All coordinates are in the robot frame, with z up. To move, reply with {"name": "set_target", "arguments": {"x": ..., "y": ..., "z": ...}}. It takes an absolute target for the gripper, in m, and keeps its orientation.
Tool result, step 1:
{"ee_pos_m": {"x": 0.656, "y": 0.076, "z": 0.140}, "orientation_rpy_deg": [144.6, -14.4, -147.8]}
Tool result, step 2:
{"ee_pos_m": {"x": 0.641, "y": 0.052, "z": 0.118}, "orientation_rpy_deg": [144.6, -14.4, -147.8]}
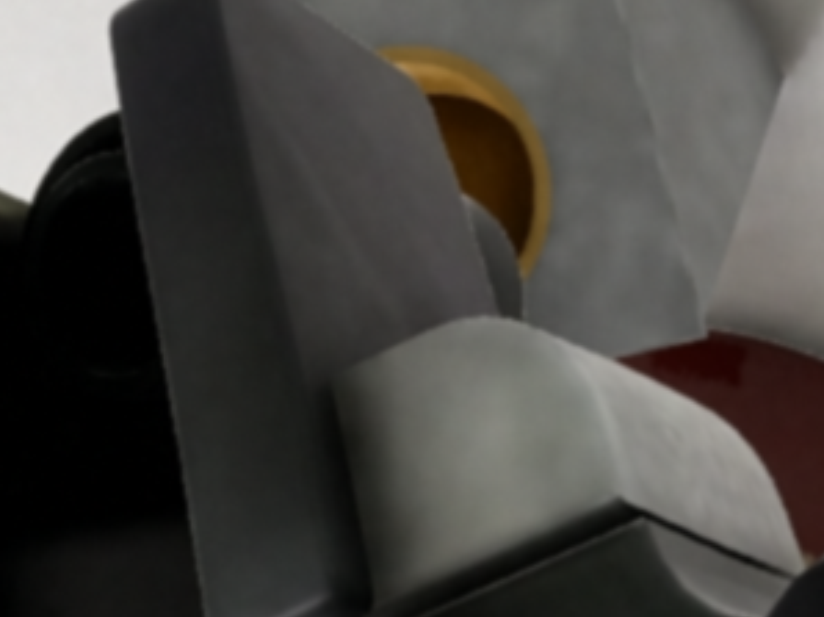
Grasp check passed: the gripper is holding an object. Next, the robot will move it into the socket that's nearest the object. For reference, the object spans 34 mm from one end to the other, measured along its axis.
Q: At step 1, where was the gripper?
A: {"x": 0.656, "y": 0.076, "z": 0.140}
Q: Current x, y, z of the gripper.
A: {"x": 0.641, "y": 0.052, "z": 0.118}
